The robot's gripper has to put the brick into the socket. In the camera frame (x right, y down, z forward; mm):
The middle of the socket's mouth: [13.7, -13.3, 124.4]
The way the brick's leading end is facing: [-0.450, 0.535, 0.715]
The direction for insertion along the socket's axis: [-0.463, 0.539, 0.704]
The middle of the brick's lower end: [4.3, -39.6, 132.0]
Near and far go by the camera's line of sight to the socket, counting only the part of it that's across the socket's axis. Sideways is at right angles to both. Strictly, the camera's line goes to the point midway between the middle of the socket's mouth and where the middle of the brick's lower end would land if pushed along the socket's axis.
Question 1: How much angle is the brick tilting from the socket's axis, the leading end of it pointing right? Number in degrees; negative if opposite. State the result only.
1

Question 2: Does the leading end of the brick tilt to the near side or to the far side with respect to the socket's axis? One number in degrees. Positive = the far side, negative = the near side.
1

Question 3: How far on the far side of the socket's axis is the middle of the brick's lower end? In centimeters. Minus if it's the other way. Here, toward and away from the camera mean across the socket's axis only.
1.74

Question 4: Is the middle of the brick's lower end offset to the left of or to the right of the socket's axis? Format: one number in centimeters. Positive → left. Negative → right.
2.27
